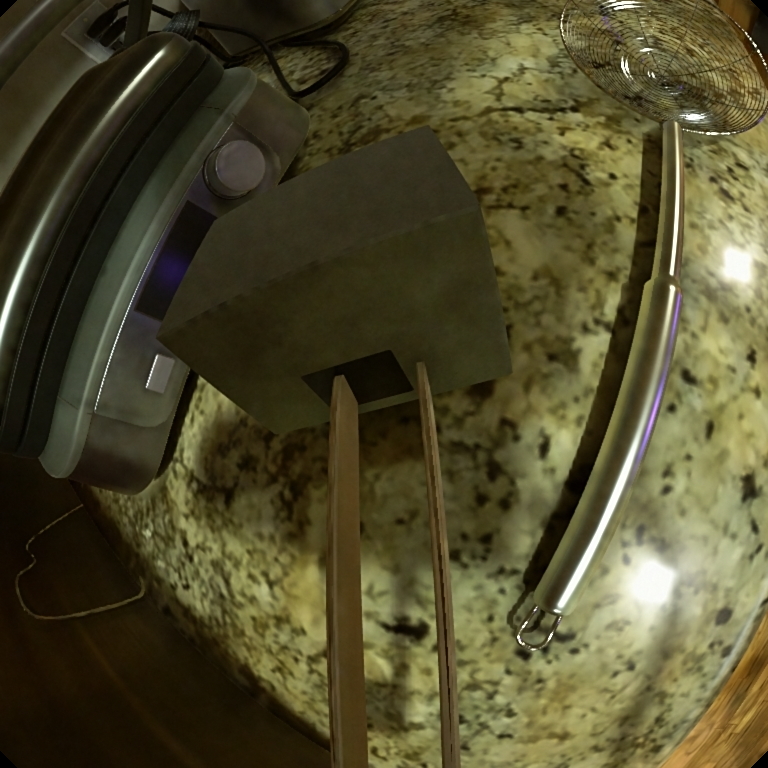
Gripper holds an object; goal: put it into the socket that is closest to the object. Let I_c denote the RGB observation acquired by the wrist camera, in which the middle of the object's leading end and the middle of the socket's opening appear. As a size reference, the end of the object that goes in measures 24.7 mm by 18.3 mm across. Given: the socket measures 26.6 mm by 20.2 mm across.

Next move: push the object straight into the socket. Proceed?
No. Roll the object 9 deg anticlockwise, as seen from its rear end. Shift the object 7 mm to the left. Then slide it straight in.
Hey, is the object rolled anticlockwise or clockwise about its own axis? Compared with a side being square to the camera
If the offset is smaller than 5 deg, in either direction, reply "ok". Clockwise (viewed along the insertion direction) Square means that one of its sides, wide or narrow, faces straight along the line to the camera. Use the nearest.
anticlockwise
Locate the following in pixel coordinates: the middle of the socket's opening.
(358, 383)
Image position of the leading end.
(384, 384)
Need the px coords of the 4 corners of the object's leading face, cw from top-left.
(333, 374), (424, 358), (431, 393), (350, 405)
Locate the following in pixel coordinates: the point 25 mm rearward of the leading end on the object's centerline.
(387, 466)
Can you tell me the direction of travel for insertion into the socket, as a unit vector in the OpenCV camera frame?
[-0.06, -0.81, 0.58]
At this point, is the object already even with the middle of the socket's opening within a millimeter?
yes
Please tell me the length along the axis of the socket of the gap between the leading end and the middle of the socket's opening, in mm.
1
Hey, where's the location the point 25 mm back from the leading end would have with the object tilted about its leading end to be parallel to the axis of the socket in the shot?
(390, 467)
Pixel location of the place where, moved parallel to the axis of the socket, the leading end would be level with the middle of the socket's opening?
(384, 381)
